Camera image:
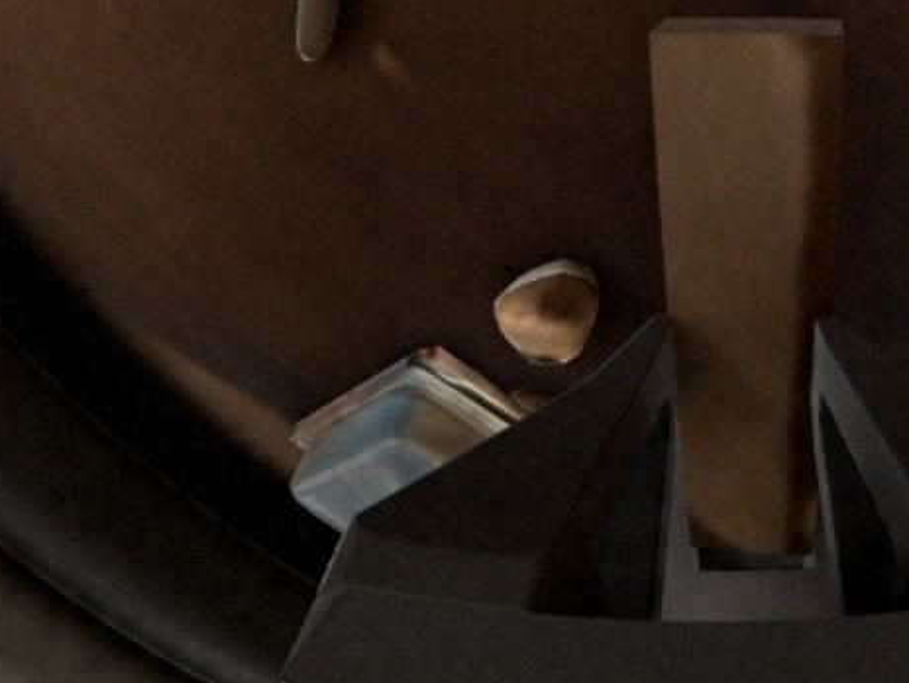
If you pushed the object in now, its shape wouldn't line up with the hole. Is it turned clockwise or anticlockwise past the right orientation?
It's turned clockwise past it.
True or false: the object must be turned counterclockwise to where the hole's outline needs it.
True
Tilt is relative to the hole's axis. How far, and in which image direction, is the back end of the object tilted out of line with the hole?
1.9° to the left
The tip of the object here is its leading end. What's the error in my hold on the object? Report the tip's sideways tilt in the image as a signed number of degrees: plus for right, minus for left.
1.9°
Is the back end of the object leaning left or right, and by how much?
Left, 1.9°
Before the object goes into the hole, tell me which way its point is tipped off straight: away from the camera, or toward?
Toward
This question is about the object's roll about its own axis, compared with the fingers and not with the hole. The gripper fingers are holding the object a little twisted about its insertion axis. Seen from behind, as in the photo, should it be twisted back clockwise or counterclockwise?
Counterclockwise
